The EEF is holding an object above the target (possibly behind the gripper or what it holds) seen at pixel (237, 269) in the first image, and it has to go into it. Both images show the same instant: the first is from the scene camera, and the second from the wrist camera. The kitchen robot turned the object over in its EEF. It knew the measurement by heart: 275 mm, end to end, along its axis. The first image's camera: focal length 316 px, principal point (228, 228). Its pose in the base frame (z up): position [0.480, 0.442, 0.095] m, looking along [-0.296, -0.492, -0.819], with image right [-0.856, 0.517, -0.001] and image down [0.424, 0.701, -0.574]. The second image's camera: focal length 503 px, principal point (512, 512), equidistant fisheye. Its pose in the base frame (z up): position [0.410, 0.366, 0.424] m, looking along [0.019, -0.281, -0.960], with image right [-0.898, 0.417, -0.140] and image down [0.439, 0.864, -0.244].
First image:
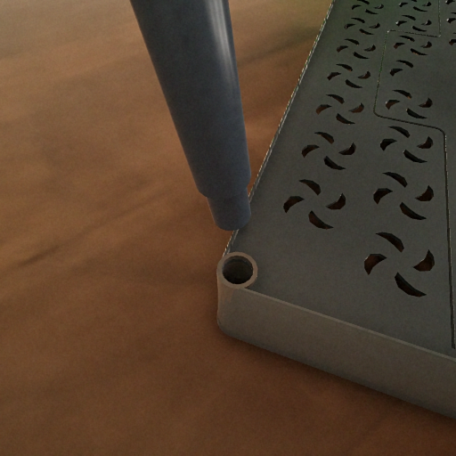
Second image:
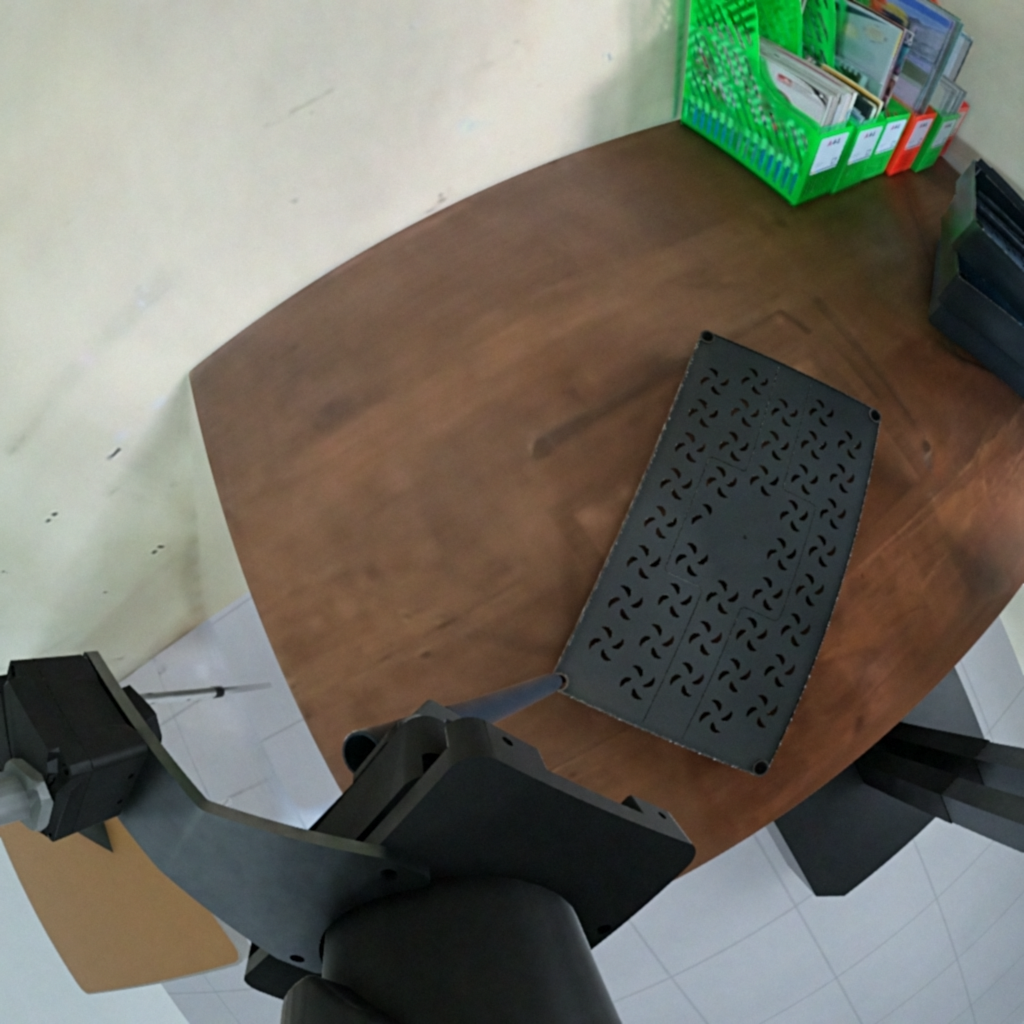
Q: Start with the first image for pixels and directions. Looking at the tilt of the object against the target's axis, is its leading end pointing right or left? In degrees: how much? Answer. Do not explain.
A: Right, 9°
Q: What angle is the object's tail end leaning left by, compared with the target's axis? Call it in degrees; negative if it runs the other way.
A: +9
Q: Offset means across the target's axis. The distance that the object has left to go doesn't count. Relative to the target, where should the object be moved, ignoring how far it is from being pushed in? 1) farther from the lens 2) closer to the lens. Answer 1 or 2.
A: 2
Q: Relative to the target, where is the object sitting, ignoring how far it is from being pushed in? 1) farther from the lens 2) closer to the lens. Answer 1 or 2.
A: 1
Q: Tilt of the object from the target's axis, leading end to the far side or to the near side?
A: Far side
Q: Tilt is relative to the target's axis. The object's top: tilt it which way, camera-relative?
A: Away from the camera.
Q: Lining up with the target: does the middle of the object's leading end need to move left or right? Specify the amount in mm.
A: Right, 3 mm
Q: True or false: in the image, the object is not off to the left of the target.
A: False
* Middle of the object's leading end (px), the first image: (231, 214)
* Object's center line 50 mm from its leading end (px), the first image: (196, 66)
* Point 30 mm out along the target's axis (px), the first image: (239, 226)
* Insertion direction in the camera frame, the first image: [0.00, 0.57, 0.82]
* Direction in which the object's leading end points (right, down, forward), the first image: [0.15, 0.55, 0.82]
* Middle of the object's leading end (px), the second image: (554, 681)
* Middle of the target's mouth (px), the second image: (559, 682)
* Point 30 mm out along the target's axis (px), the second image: (557, 685)
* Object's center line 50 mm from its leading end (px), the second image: (540, 687)
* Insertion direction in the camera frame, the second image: [0.14, 0.24, 0.96]
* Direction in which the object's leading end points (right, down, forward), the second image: [0.29, 0.23, 0.93]
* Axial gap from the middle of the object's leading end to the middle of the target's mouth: 32 mm
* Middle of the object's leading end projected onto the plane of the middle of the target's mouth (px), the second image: (556, 678)
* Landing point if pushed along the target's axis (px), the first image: (231, 262)
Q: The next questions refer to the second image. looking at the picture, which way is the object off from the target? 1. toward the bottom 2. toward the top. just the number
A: 2
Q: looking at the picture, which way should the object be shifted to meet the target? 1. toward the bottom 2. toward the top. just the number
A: 1
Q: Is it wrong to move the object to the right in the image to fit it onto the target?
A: No
